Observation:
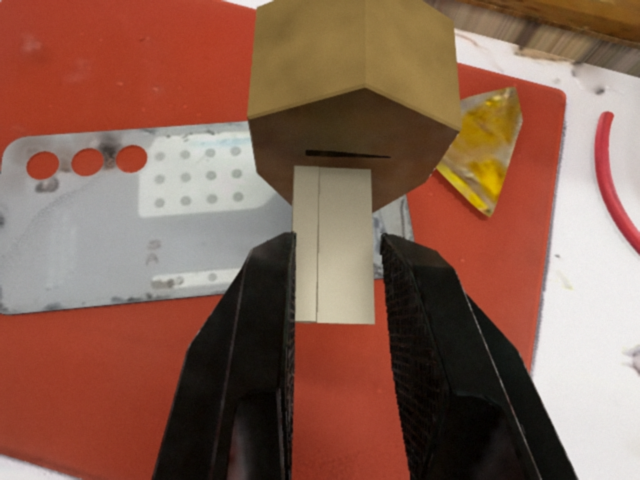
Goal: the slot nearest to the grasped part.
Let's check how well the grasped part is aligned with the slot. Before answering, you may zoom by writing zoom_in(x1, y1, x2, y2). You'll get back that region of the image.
zoom_in(150, 80, 440, 370)
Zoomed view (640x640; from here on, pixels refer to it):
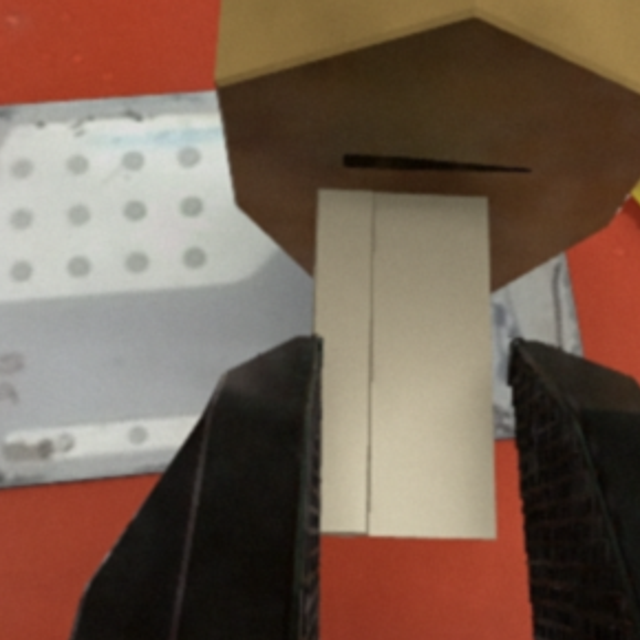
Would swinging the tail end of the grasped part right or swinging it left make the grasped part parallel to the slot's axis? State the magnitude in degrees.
left, 1°
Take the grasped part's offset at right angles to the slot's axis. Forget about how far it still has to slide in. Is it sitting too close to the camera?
No
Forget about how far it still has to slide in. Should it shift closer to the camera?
Yes
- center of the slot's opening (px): [437, 165]
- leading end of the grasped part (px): [402, 194]
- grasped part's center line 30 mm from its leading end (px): [401, 450]
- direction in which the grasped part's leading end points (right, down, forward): [0.02, -0.94, 0.33]
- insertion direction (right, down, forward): [0.03, -0.95, 0.30]
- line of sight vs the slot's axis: 62°
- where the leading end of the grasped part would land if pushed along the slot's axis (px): [403, 178]
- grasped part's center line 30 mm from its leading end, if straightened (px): [397, 452]
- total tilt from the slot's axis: 2°
